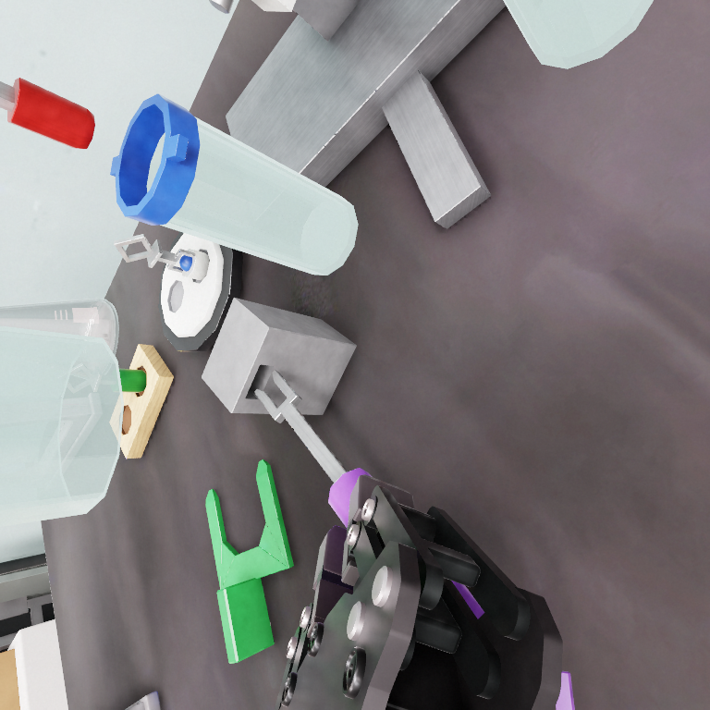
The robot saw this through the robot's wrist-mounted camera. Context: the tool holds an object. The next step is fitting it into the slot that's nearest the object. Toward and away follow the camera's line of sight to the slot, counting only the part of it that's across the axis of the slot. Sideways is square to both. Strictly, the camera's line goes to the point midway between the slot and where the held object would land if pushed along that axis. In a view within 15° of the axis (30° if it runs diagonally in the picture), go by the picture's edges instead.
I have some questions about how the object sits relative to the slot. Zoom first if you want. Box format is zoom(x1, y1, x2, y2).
zoom(220, 320, 340, 440)
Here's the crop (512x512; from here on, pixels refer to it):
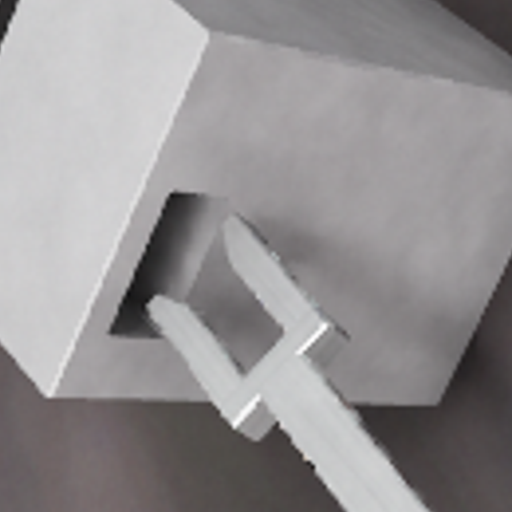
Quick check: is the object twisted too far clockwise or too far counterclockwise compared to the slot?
clockwise
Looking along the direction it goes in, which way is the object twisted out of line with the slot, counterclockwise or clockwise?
It's twisted 21.7° clockwise out of line.
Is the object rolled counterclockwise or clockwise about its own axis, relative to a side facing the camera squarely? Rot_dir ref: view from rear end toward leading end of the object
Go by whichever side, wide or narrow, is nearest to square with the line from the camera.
Counterclockwise
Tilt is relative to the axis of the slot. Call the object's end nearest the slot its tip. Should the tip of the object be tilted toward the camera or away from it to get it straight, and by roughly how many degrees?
Toward the camera, 4.7°
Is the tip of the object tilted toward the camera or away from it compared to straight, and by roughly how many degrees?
Away from the camera, 4.7°
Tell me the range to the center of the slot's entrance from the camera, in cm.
20.9 cm
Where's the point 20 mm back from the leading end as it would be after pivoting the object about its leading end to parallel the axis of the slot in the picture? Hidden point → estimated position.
[302, 368]
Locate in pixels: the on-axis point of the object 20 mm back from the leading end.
[283, 371]
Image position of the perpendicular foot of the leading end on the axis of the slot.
[184, 281]
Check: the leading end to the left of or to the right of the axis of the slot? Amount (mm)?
Right, 2.4 mm
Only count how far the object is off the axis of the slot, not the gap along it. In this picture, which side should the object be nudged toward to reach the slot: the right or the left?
It should be nudged toward the left.
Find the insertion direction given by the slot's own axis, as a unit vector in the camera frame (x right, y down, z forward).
[-0.63, -0.48, 0.61]
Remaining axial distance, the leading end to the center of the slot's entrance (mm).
3.2 mm
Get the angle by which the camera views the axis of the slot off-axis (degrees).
45.7°
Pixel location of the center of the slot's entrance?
[169, 266]
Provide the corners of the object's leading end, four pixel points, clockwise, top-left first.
[233, 209], [257, 226], [168, 322], [143, 306]
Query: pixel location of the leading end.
[200, 266]
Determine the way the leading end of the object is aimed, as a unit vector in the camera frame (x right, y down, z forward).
[-0.55, -0.48, 0.68]
